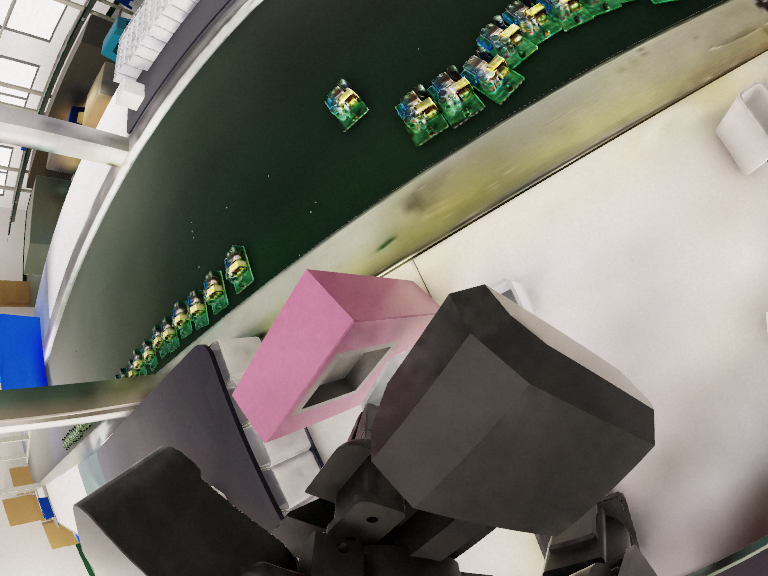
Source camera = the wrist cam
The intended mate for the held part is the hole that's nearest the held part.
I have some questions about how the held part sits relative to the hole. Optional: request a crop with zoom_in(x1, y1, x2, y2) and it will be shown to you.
zoom_in(170, 170, 460, 460)
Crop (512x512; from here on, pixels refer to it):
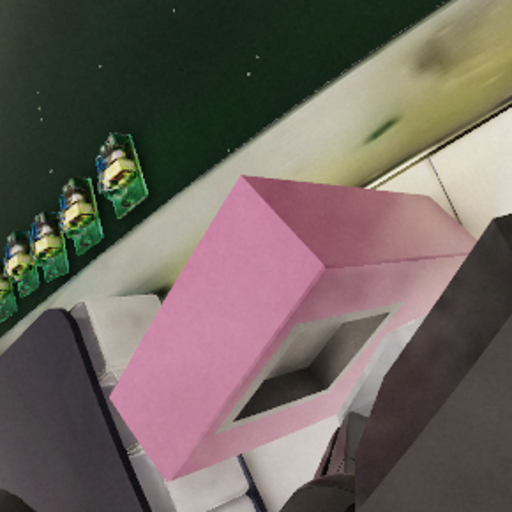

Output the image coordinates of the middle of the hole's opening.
(315, 365)

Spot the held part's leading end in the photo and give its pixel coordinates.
(407, 350)

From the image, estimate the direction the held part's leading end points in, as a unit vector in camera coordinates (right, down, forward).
[-0.71, -0.58, 0.41]

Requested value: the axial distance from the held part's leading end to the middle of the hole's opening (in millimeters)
14.8

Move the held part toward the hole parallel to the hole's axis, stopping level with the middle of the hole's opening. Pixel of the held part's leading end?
(374, 315)

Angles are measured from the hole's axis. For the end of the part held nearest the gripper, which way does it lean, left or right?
right

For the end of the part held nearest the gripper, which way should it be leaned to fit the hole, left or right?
left

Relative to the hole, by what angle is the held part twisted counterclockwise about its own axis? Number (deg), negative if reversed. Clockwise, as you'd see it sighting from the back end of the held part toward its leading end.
10

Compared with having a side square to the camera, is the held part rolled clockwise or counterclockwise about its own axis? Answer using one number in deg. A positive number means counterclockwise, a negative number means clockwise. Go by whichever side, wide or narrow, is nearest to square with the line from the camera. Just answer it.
35

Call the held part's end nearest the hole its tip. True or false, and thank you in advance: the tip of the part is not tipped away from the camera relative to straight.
False

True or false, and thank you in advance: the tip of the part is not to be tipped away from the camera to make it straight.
True

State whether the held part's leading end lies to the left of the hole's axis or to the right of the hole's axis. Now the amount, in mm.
22.9 mm right
